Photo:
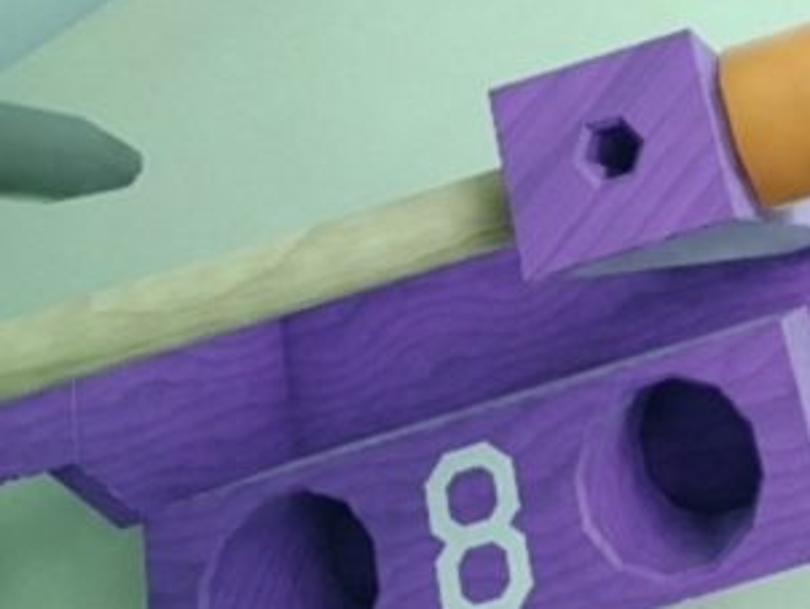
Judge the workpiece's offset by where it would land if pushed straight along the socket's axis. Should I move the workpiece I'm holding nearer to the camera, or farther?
I should move it nearer.

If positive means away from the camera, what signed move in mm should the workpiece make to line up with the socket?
-6.7 mm

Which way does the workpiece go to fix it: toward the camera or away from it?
Toward the camera, 6.7 mm.

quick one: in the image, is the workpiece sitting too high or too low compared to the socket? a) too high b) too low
b

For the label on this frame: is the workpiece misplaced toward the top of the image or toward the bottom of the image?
Bottom

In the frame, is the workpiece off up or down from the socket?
down
